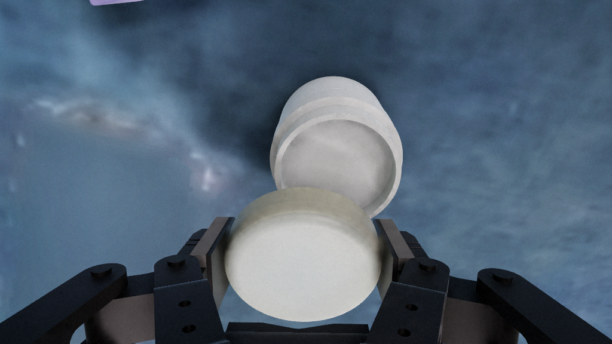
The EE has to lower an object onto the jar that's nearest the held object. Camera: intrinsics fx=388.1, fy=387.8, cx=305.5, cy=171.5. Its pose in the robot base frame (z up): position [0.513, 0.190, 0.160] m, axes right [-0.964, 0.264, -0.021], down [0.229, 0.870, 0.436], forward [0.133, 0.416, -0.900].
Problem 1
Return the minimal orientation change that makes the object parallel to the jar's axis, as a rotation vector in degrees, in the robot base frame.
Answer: [6, -1, 0]
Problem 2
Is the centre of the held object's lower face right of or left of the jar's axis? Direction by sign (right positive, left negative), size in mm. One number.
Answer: -12.8
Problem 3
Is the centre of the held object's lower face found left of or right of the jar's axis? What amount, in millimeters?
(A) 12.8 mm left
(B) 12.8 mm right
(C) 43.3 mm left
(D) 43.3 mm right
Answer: A
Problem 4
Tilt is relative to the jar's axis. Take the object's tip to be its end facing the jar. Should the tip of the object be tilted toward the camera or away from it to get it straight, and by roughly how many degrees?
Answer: Away from the camera, 6.0°
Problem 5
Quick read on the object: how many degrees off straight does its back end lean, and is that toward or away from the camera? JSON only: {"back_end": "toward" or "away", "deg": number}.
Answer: {"back_end": "away", "deg": 6.0}
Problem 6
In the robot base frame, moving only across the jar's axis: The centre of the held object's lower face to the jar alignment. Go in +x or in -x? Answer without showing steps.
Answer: -x
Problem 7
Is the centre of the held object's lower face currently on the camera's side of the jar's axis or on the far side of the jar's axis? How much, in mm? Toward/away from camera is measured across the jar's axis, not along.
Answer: 28.2 mm to the far side
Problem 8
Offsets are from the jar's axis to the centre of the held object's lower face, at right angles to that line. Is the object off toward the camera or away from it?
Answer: away
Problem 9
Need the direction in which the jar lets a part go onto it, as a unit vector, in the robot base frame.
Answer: [0.00, 0.00, -1.00]
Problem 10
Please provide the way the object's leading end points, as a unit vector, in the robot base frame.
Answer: [-0.02, -0.10, -0.99]
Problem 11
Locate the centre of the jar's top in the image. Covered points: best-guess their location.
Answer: (337, 174)
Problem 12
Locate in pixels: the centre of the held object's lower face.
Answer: (303, 247)
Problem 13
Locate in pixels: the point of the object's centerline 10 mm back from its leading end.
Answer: (302, 267)
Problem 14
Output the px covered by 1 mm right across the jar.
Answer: 2.9
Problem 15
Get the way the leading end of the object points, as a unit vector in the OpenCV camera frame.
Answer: [0.01, -0.53, 0.85]
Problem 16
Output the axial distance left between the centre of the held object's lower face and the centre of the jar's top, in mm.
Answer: 3.4
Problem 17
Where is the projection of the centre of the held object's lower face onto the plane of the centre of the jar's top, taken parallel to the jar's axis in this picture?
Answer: (303, 242)
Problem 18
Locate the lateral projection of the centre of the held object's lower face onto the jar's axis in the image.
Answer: (338, 179)
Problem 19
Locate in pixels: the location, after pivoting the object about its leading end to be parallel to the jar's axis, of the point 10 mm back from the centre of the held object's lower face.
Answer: (302, 265)
